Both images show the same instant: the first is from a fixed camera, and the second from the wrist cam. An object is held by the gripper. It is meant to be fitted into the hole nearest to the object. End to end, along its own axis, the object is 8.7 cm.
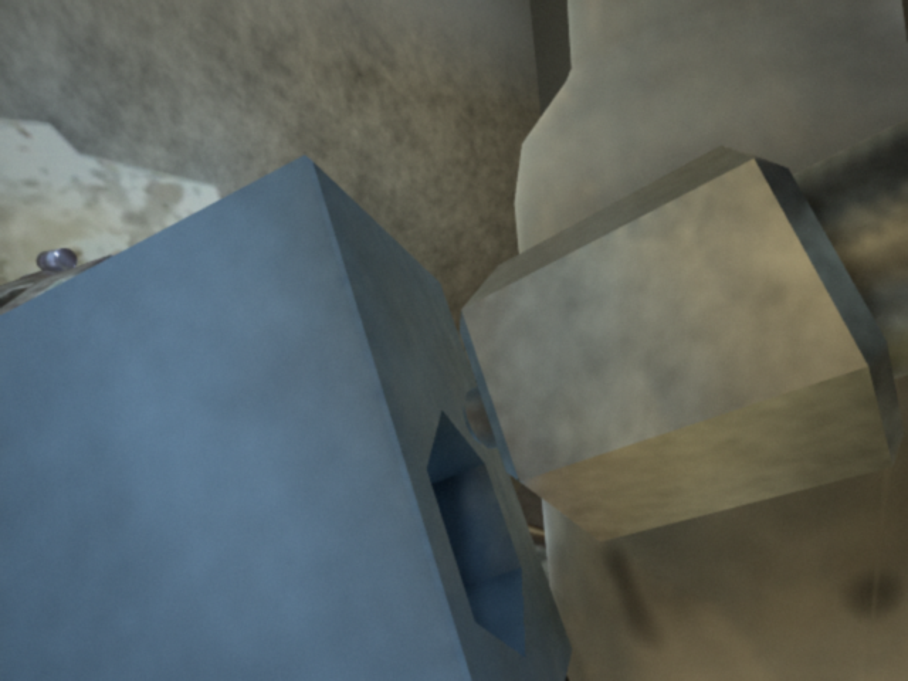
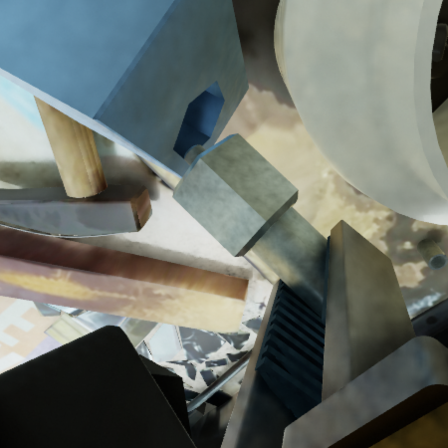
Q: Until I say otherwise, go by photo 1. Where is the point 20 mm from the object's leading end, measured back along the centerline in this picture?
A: [624, 361]

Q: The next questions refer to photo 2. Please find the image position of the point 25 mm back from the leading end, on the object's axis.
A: [240, 198]

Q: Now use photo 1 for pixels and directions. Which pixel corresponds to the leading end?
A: [476, 421]

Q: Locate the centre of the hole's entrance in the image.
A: [481, 525]

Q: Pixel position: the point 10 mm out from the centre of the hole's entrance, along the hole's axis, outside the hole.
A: [544, 503]

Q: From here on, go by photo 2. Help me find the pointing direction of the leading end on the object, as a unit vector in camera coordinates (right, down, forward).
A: [-0.73, -0.68, 0.05]

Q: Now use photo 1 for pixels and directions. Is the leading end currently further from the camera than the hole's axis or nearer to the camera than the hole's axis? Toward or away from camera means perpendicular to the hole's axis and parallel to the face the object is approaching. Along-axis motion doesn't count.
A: nearer

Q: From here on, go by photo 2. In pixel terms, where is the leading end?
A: [191, 151]

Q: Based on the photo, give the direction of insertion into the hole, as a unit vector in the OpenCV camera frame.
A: [-0.88, -0.48, 0.04]

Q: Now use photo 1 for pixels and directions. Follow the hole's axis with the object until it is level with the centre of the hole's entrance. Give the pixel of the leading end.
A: [423, 441]

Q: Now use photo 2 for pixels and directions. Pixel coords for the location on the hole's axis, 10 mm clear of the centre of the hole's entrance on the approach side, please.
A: [222, 134]

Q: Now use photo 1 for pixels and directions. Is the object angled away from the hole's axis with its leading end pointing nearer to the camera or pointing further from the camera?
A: further

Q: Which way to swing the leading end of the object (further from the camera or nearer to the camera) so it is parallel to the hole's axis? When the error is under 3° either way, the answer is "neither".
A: nearer

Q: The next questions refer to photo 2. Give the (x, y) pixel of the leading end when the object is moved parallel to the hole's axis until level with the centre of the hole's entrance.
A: [173, 141]

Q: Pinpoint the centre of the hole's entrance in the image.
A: [201, 123]

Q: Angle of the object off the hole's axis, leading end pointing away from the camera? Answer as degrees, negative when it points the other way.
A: 0.9
